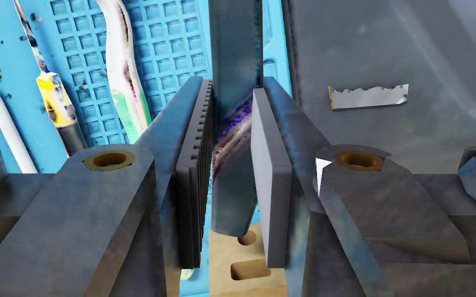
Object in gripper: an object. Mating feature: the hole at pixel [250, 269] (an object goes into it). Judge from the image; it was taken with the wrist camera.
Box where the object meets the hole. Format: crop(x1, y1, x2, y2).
crop(110, 57, 350, 297)
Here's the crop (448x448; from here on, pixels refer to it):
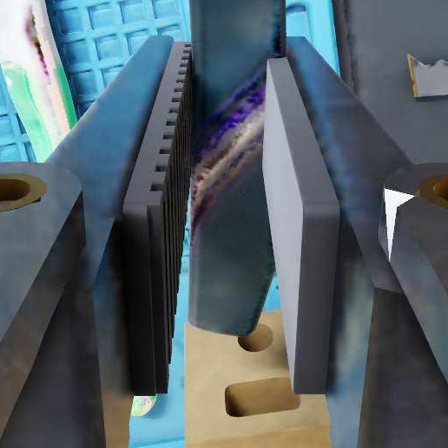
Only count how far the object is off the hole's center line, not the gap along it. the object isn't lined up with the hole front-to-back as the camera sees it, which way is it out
forward, toward the camera
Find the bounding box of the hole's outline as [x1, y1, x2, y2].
[224, 377, 301, 417]
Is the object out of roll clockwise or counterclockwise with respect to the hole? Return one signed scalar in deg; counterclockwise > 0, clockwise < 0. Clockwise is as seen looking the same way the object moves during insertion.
-5
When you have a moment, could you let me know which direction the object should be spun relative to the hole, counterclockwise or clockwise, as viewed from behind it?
Counterclockwise
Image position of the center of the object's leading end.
(229, 326)
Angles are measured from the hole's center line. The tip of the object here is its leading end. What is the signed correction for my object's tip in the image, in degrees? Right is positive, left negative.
8°
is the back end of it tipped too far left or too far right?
right
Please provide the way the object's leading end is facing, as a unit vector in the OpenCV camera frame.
[-0.01, 0.82, 0.58]
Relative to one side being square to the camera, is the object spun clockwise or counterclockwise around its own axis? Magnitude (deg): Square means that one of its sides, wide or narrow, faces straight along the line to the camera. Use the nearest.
Clockwise, 2°
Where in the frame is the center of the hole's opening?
(262, 396)
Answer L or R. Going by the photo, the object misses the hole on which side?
L
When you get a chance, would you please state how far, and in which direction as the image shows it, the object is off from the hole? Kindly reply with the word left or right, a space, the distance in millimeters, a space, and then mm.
left 4.6 mm
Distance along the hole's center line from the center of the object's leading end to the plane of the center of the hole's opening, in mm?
33.3 mm
